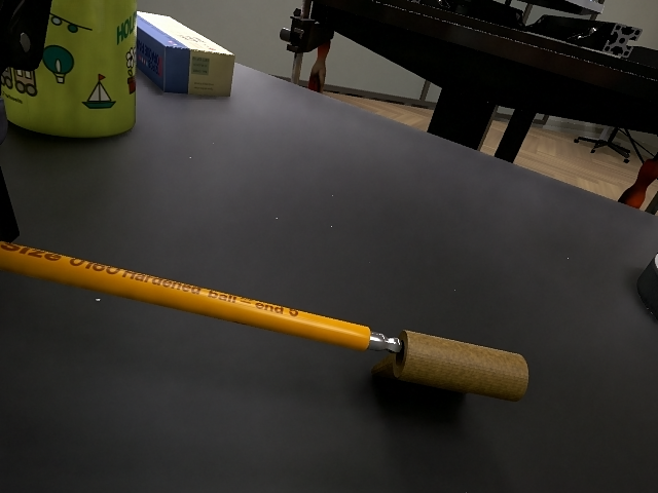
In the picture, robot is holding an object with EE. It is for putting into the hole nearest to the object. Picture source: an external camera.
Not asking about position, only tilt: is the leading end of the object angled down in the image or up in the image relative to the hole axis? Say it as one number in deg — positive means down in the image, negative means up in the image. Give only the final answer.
1
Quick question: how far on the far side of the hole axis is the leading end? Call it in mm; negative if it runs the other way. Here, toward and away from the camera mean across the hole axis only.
-2.2
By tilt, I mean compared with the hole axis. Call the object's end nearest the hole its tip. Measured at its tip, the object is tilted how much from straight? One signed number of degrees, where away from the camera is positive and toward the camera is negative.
+5°
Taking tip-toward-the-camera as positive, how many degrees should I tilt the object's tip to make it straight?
5 degrees
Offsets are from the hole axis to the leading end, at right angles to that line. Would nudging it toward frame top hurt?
Yes
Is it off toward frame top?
Yes
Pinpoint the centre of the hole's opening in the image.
(400, 353)
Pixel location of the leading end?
(399, 346)
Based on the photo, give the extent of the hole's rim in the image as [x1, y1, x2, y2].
[395, 340, 404, 367]
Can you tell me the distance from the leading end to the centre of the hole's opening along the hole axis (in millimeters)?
1.0 mm
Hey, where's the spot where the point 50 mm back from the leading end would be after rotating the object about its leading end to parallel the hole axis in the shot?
(243, 314)
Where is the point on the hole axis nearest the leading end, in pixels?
(396, 352)
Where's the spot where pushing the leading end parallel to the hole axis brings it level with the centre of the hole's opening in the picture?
(403, 347)
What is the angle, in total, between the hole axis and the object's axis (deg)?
6°
